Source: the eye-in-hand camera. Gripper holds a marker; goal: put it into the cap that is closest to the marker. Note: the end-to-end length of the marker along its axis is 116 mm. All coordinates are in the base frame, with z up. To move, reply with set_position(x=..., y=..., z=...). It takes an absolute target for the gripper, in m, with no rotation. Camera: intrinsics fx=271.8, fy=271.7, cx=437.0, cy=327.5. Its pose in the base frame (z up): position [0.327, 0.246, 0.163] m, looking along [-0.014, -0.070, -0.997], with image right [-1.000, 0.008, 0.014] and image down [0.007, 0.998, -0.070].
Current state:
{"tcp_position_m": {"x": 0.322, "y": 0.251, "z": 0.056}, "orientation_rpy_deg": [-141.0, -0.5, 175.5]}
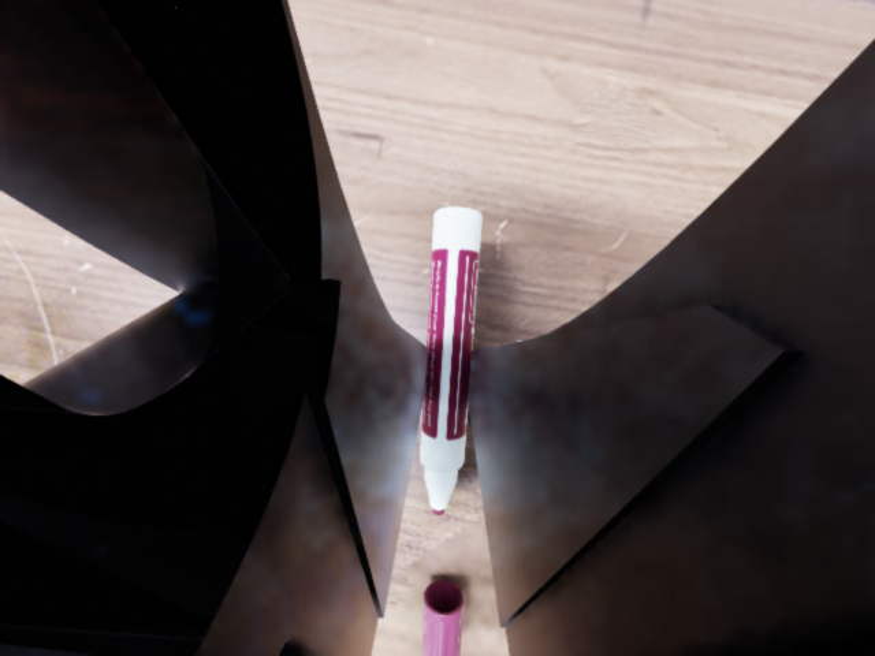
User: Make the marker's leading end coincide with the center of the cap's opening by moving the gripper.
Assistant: set_position(x=0.320, y=0.287, z=0.050)

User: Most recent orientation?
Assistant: [-141.0, -0.5, 175.5]
